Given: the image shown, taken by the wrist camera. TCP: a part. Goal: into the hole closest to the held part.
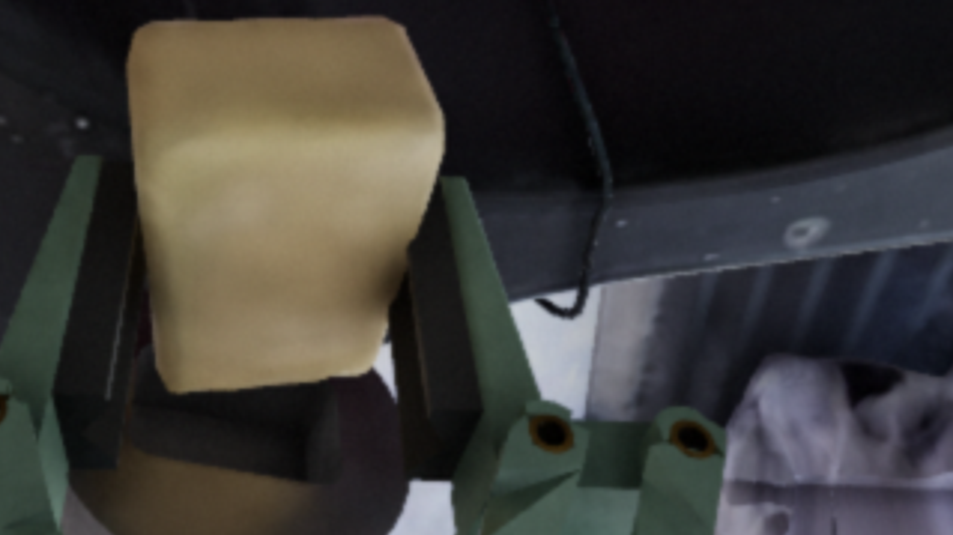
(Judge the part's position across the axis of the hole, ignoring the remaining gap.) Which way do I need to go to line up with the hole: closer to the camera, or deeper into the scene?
Closer to the camera.
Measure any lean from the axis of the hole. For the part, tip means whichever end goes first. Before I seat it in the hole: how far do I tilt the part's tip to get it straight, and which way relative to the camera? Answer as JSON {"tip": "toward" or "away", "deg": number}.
{"tip": "toward", "deg": 14}
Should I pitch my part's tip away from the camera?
No.
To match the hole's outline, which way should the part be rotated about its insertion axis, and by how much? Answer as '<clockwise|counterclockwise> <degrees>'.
clockwise 11
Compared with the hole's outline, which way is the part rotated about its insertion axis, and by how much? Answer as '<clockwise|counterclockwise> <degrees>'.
counterclockwise 11
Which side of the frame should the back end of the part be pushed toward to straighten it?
Right
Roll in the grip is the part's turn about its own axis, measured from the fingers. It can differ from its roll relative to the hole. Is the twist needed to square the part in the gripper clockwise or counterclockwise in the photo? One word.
clockwise
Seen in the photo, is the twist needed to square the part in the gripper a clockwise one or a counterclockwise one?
It's a clockwise twist.
